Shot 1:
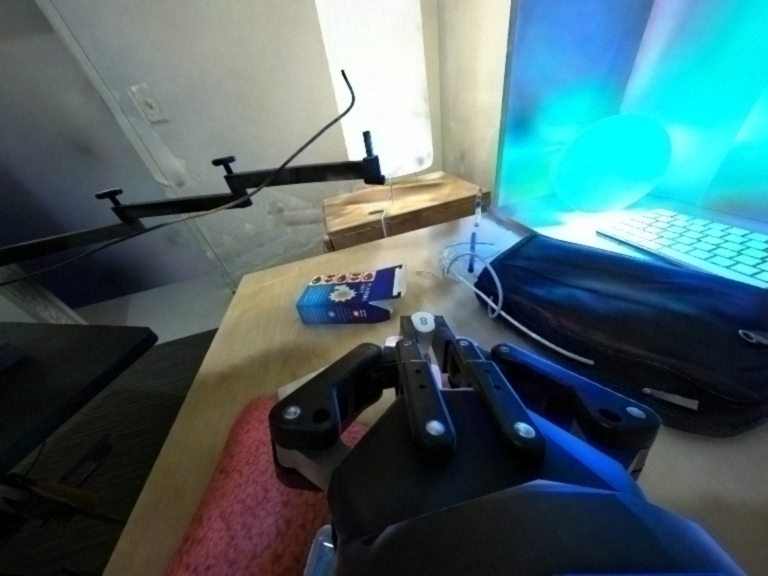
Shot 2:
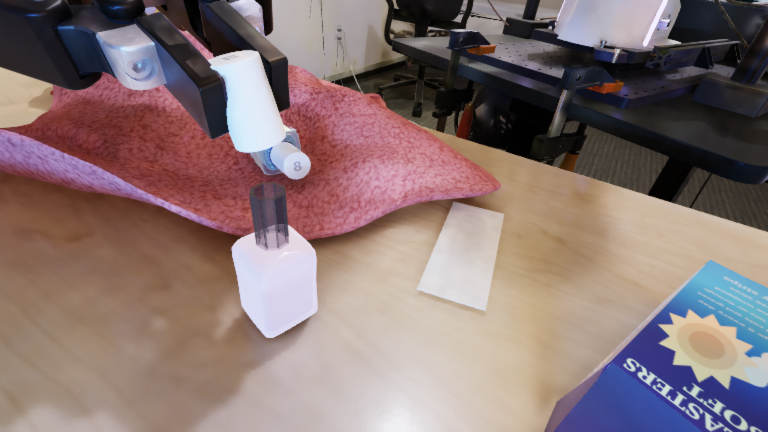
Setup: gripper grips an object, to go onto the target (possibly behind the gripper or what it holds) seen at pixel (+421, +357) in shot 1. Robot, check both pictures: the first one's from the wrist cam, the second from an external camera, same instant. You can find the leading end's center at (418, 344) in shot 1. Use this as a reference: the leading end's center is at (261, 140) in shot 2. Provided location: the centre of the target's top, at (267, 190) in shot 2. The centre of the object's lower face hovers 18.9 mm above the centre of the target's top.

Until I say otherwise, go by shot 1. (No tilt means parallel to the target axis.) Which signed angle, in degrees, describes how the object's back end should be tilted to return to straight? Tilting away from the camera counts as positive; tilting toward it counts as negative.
+7.8°
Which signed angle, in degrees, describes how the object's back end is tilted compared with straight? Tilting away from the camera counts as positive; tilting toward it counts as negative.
-7.8°
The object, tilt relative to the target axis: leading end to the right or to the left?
Left
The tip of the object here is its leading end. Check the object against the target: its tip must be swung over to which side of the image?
Right
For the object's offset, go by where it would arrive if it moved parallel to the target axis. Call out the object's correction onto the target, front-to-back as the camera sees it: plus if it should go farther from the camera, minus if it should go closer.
+2.6 mm
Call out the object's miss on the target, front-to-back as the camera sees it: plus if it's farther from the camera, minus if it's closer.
-2.6 mm
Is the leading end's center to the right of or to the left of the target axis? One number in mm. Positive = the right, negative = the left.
-0.9
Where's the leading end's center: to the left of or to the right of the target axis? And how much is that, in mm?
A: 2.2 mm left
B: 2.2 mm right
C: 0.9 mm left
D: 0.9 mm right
C
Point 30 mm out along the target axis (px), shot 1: (418, 331)
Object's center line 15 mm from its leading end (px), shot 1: (421, 332)
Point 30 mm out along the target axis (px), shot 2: (259, 111)
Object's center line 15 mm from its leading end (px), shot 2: (245, 98)
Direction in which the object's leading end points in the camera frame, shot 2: [0.14, 0.79, 0.60]
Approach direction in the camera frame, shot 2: [-0.09, 0.82, 0.57]
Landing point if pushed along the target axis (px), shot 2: (266, 187)
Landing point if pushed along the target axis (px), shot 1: (421, 360)
